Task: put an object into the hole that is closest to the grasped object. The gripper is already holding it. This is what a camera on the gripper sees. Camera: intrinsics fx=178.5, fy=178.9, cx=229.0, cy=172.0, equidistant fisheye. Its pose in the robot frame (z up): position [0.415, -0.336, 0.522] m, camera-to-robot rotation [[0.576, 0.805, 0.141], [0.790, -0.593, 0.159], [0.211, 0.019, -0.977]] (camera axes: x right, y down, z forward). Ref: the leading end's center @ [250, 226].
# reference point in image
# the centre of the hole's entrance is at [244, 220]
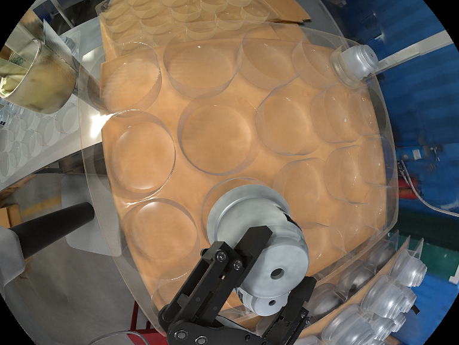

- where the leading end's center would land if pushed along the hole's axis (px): [244, 220]
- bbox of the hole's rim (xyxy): [200, 178, 281, 258]
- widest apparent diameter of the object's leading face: 85 px
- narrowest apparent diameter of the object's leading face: 75 px

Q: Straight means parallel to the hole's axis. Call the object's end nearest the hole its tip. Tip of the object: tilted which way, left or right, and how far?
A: 5.7° to the right

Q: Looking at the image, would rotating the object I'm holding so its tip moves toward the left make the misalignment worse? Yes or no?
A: No
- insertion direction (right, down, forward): [-0.21, -0.02, 0.98]

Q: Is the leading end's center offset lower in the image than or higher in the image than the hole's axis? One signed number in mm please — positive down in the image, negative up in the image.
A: 1

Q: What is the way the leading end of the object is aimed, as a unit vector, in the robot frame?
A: [-0.02, 0.14, -0.99]

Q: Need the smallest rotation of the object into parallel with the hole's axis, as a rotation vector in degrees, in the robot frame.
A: [-8, -1, 0]

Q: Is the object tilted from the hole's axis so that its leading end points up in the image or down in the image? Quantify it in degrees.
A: up, 5.5°

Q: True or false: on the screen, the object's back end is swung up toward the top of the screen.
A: False
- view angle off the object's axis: 27.4°
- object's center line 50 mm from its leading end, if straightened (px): [270, 244]
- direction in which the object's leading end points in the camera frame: [-0.11, -0.12, 0.99]
